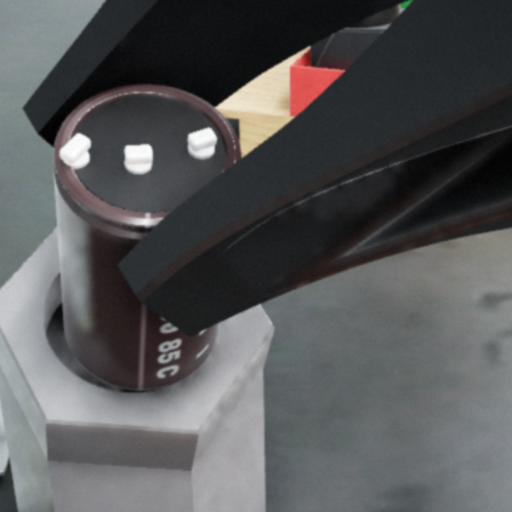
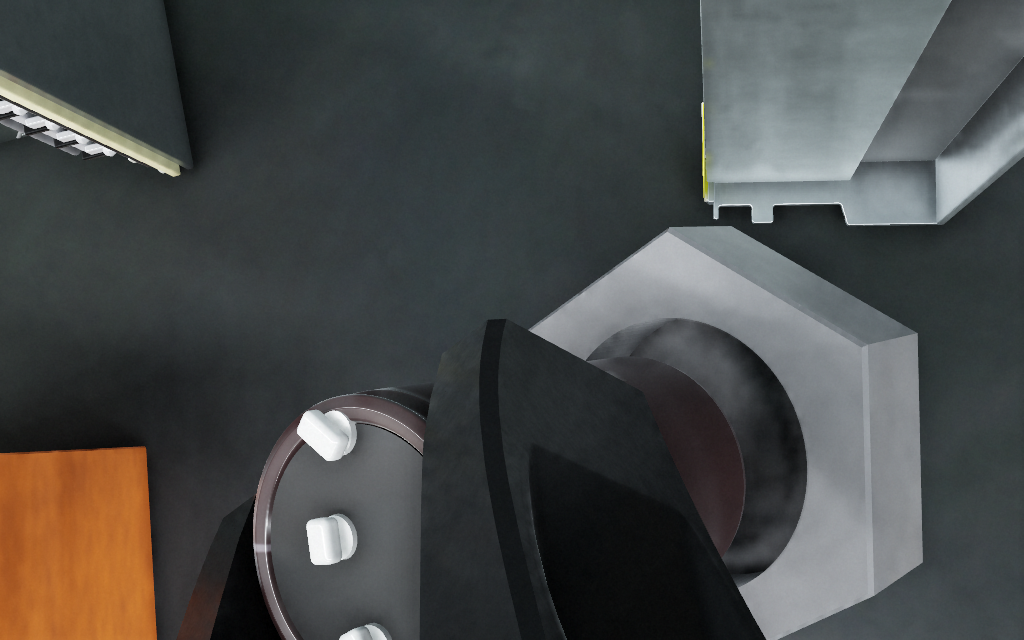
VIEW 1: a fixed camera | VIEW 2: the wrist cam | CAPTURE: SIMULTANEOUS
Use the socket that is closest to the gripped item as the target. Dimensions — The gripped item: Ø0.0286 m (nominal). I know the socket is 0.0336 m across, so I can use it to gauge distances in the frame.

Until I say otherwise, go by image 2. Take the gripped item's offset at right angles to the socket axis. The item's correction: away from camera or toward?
Toward the camera.
